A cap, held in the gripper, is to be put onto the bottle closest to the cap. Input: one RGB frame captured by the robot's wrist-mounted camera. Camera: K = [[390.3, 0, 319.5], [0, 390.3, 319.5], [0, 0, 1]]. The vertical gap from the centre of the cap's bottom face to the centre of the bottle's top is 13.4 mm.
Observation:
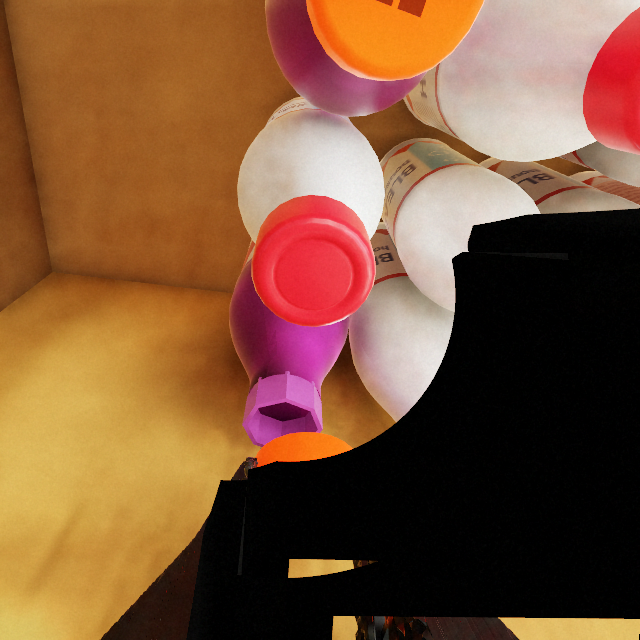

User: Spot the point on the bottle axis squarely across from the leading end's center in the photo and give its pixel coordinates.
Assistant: (280, 464)
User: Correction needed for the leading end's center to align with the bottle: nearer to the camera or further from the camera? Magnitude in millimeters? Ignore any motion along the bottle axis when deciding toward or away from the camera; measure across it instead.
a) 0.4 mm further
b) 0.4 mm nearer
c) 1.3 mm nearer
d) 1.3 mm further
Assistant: c
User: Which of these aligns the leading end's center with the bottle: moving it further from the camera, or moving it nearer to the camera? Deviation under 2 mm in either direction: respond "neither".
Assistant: neither
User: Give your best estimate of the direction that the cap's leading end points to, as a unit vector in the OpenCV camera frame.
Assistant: [-0.02, -0.56, 0.83]
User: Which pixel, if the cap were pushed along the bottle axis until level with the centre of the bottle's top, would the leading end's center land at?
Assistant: (306, 430)
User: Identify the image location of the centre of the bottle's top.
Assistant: (282, 427)
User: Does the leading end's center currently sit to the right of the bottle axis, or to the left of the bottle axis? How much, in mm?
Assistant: Right, 7.5 mm
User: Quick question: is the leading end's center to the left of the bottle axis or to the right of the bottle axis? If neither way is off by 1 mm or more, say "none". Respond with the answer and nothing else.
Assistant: Right
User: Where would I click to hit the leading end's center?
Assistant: (306, 467)
